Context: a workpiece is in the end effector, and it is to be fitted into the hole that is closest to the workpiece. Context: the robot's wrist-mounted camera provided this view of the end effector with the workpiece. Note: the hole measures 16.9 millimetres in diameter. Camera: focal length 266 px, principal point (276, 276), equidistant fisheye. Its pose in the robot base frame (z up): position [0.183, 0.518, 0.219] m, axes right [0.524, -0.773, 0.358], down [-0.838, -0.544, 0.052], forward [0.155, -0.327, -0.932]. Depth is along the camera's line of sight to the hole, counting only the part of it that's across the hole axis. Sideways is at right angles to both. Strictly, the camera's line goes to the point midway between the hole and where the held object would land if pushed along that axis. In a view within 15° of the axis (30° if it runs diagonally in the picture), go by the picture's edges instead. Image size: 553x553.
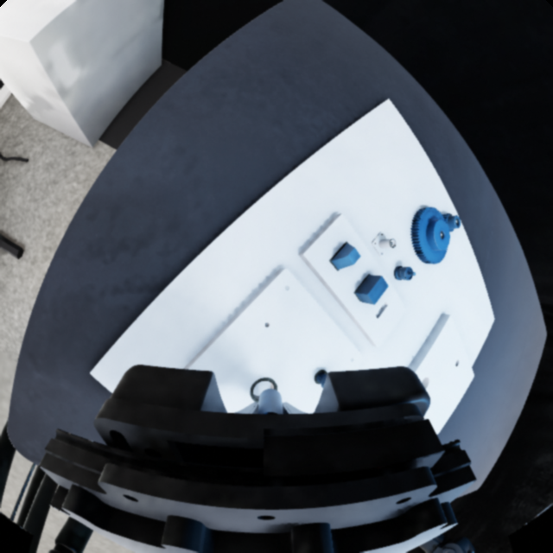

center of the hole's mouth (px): (263, 390)
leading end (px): (270, 398)
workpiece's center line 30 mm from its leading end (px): (270, 413)
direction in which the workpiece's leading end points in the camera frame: [-0.02, 0.15, 0.99]
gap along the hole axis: 14.1 mm
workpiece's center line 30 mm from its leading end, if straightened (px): (287, 420)
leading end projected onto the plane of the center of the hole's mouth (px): (264, 390)

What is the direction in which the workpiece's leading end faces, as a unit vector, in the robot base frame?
[0.02, -0.39, -0.92]

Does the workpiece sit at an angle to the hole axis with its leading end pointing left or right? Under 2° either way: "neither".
right

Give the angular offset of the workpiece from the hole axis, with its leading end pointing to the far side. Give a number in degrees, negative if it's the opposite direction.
21

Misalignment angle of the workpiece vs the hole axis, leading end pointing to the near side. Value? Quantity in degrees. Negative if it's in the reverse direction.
-21

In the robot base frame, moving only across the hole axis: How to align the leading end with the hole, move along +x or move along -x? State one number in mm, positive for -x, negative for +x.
0.4
